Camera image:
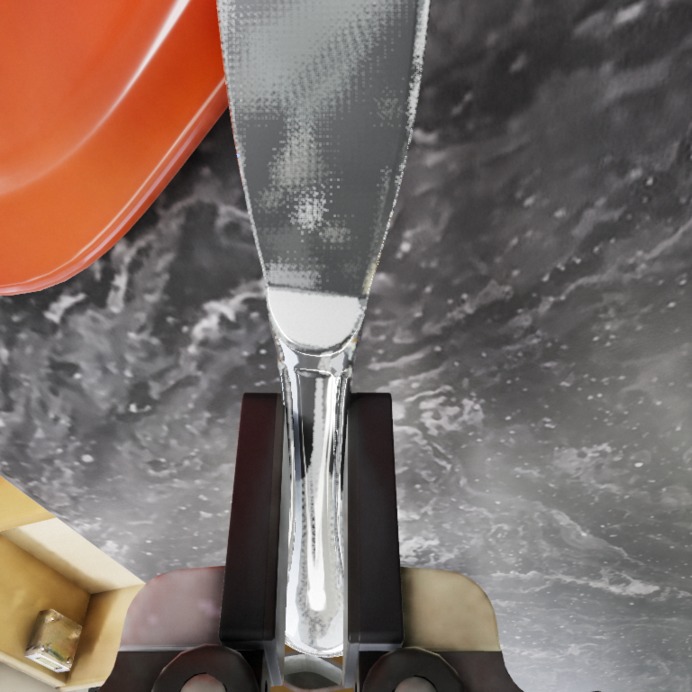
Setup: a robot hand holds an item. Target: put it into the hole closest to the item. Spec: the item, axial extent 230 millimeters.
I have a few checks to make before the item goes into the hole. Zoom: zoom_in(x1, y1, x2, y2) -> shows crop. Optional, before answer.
zoom_in(200, 482, 410, 692)
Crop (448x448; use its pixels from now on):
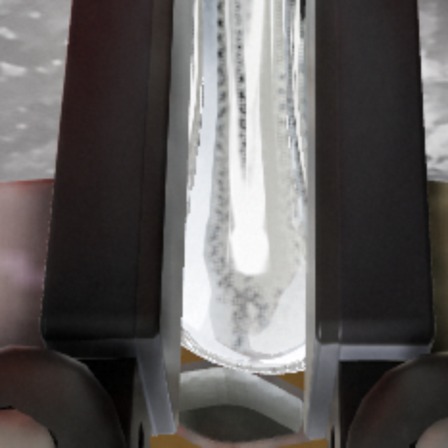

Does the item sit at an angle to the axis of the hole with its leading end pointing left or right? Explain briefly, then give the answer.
Leading end at [249, 357]
50 mm back along its center line: [244, 155]
If it were straight, that would be at [229, 158]
The difference has a component of 15.4 px right
At about 10.56 px/mm, that's 15.4 / 10.56 = 1.5 mm
Its tail end leans asin(1.5 / 50) = 2° that way, so its leading end points left
=> Left

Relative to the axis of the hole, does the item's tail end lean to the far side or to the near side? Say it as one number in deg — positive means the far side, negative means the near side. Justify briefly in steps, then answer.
Leading end at [249, 357]
50 mm back along its center line: [244, 155]
If it were straight, that would be at [229, 158]
The difference has a component of 1.3 px to the far side
At about 9.76 px/mm, that's 1.3 / 9.76 = 0.1 mm
Its tail end leans asin(0.1 / 50) = 0° that way
=> 0

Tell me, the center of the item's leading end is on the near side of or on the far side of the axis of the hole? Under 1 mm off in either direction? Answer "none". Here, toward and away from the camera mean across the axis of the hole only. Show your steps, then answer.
Leading end at [249, 357], hole at [227, 404]
Gap along the axis ≈ 29.2 mm
Pushed straight in, it lands at [257, 439]
Its miss has a component of 39.8 px to the near side
Scale that way ≈ 7.78 px/mm
Offset = 39.8 / 7.78 = 5.1 mm
=> Near side

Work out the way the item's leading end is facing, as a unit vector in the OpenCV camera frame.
[-0.02, 0.71, 0.70]
